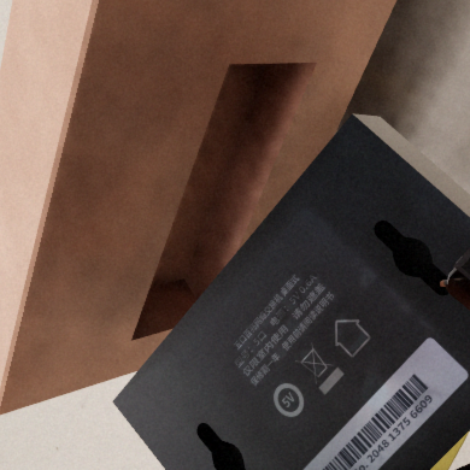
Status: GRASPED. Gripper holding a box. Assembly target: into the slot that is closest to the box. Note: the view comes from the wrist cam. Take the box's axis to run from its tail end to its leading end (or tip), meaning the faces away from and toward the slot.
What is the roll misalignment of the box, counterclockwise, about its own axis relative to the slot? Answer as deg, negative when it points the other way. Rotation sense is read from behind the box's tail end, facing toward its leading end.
-22.0
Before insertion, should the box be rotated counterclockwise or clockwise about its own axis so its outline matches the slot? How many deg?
Counterclockwise, 22.0°
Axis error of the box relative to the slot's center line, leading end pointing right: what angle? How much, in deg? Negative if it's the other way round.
-7.5
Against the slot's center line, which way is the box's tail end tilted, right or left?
Right
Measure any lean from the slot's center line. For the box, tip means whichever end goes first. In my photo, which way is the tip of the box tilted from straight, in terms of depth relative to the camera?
Toward the camera
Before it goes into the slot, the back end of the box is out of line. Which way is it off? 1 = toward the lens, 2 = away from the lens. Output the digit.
2
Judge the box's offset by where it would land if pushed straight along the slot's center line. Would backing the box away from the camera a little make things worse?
No
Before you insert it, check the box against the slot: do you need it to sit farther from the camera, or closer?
Farther
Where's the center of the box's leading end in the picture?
(247, 257)
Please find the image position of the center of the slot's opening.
(217, 211)
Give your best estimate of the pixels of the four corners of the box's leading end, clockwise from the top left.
(352, 113), (380, 116), (166, 369), (112, 401)
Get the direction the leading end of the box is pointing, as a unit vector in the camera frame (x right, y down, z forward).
[-0.69, -0.64, 0.34]
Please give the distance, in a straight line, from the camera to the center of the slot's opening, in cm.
16.8 cm
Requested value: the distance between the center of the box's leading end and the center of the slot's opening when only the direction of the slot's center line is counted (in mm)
15.9 mm
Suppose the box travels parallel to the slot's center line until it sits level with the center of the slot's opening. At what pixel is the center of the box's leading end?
(212, 208)
